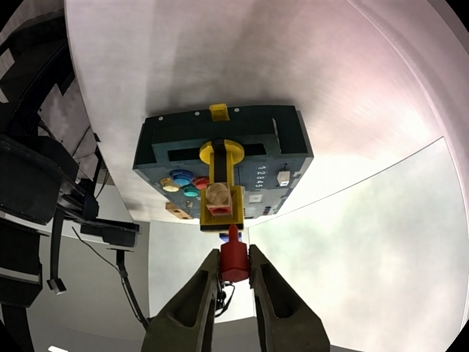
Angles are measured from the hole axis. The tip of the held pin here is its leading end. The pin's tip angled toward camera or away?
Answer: away
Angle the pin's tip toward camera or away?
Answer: toward
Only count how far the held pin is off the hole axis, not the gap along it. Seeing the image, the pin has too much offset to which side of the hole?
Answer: The right
